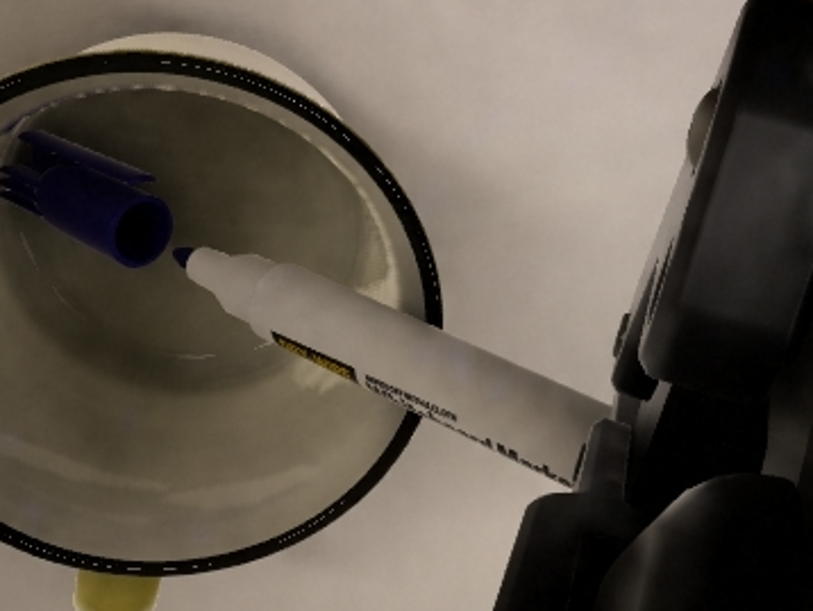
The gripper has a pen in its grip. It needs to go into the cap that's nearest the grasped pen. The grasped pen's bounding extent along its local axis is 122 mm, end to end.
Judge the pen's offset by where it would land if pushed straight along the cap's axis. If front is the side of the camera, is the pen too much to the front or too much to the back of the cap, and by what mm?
Too much to the front, 2.6 mm.
